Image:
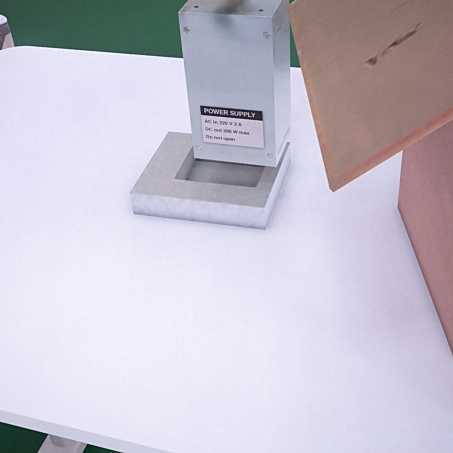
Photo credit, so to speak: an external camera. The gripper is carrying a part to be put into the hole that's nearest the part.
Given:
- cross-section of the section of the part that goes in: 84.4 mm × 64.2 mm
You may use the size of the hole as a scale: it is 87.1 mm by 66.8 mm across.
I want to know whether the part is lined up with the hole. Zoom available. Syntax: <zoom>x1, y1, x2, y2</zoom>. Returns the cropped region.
<zoom>60, 0, 320, 260</zoom>
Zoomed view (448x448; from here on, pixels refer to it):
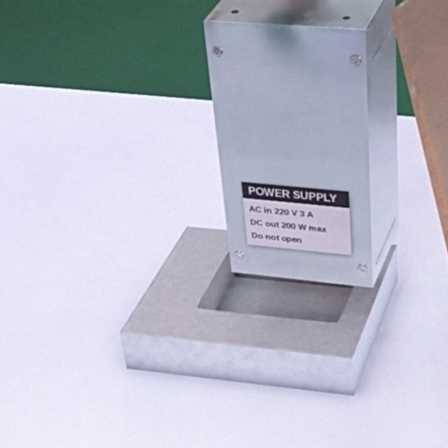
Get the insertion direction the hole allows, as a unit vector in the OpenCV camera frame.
[0.07, 0.78, 0.62]
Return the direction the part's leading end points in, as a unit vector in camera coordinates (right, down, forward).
[0.07, 0.78, 0.62]
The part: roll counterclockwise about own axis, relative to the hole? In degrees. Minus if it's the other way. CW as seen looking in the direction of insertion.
-1
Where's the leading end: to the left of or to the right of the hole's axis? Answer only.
Right
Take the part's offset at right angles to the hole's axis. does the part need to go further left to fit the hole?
yes
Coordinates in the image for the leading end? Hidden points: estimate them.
(316, 249)
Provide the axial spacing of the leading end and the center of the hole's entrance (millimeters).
28.9 mm
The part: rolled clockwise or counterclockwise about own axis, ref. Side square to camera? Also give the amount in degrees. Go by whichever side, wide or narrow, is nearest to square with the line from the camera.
Clockwise, 18°
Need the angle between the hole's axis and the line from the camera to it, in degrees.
56°
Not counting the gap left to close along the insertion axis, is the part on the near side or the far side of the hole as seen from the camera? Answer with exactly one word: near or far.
near
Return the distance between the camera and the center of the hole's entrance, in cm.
76.6 cm
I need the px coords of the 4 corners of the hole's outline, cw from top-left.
(230, 248), (364, 260), (338, 323), (195, 308)
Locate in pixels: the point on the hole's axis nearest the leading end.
(277, 243)
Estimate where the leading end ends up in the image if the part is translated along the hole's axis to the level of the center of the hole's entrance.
(319, 290)
